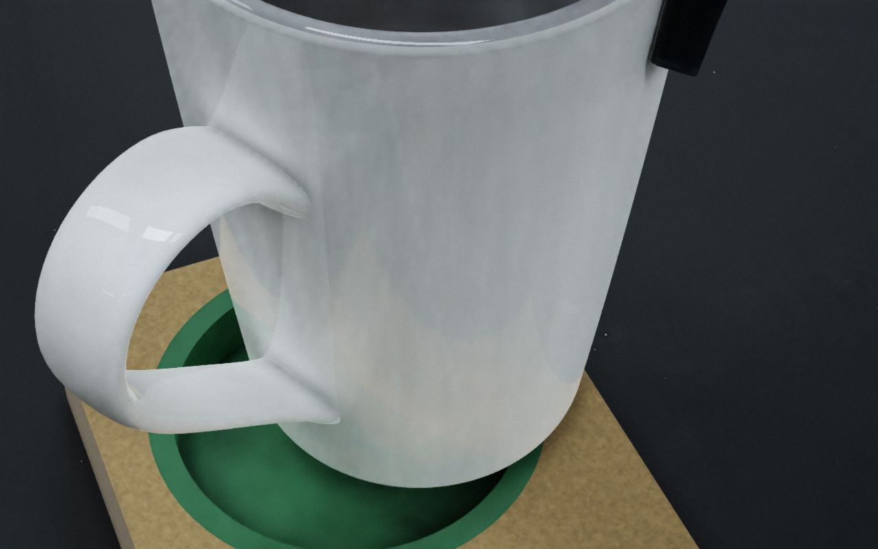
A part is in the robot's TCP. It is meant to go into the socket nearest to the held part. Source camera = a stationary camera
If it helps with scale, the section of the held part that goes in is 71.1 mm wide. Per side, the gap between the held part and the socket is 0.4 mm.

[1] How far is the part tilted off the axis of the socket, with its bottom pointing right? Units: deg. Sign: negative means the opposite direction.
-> 1
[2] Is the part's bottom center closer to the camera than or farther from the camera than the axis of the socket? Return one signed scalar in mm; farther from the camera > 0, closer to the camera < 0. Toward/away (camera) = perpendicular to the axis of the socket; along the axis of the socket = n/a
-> 10.9
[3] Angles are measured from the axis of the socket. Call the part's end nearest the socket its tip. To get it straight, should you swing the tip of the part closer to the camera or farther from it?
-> closer
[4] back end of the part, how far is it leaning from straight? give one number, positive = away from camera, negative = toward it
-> -5°
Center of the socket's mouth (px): (348, 402)
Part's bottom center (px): (418, 345)
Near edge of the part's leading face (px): (417, 491)
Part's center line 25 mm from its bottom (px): (418, 272)
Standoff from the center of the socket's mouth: 5.6 mm
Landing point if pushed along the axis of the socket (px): (417, 362)
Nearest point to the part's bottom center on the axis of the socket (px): (348, 385)
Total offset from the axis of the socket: 17.9 mm
